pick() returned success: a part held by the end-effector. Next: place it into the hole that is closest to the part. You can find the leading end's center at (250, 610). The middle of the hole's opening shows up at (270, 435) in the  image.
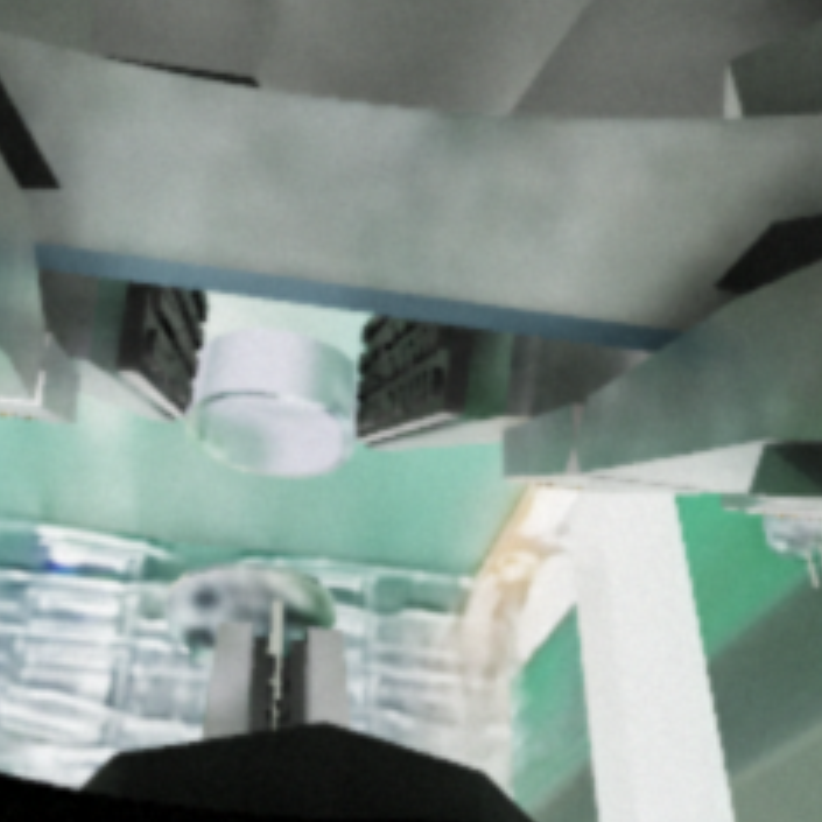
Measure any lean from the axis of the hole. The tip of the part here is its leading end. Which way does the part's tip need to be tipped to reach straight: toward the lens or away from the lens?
Toward the lens, by 15°.

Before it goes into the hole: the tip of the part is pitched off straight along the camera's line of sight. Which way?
Away from the lens

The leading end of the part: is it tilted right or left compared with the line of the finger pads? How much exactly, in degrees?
Hard to tell from this view: probably between 49° left and 8° right. I'd look again from closer, or from another side.

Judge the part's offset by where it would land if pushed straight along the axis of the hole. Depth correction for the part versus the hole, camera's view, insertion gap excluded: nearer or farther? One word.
nearer
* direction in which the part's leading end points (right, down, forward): [0.00, -0.62, 0.79]
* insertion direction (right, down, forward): [0.08, -0.79, 0.61]
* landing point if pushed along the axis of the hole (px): (270, 442)
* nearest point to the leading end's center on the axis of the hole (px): (249, 604)
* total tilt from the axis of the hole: 15°
